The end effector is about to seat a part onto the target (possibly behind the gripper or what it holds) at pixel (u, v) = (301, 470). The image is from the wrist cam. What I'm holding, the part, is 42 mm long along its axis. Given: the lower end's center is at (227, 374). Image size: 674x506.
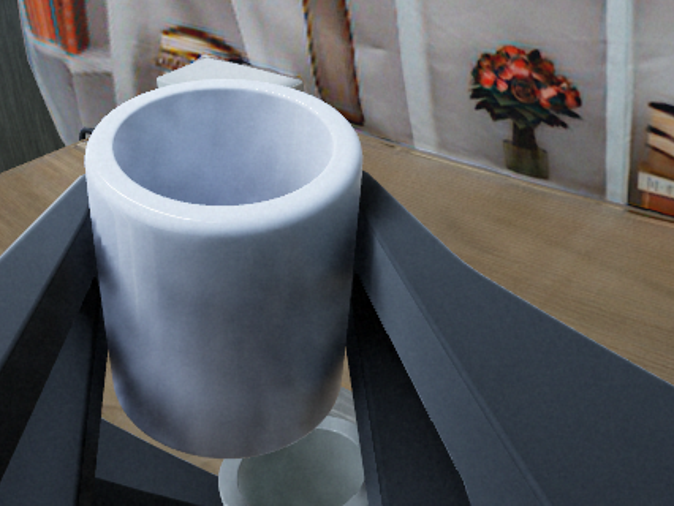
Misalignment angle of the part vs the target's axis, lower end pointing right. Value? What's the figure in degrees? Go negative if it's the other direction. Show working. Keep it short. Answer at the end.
Lower end at (227, 374)
30 mm back along its center line: (224, 219)
If it were straight, that would be at (190, 207)
The difference has a component of 31.9 px right
At about 7.81 px/mm, that's 31.9 / 7.81 = 4.1 mm
Its back end leans asin(4.1 / 30) = 8° that way, so its lower end points left
Answer: -8

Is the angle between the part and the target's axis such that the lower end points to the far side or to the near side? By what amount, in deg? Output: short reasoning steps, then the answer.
If it were straight, the part would be seen about 49° from end-on
It's seen about 41° from end-on
Its back end leans 49 - 41 = 8° to the near side, so its lower end points to the far side
Answer: 8° to the far side

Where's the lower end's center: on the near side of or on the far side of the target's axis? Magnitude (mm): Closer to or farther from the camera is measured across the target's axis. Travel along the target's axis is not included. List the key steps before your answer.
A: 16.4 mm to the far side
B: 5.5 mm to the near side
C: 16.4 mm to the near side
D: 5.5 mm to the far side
Lower end at (227, 374), target at (301, 470)
Gap along the axis ≈ 19.0 mm
Pushed straight on, it lands at (247, 456)
Its miss has a component of 24.2 px to the far side
Scale that way ≈ 4.44 px/mm
Offset = 24.2 / 4.44 = 5.5 mm
Answer: D
